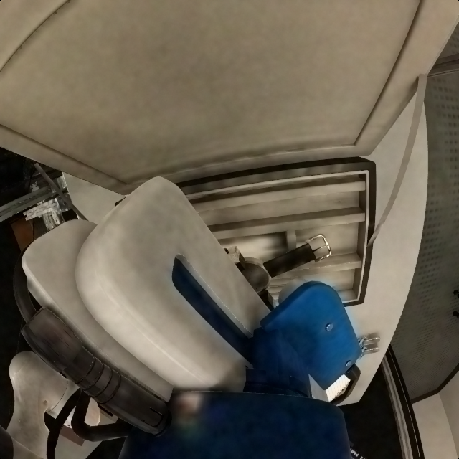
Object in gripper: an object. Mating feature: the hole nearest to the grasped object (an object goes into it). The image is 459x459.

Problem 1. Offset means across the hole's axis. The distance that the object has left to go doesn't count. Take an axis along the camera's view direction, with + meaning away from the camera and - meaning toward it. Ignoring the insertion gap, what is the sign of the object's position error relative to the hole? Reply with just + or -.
-
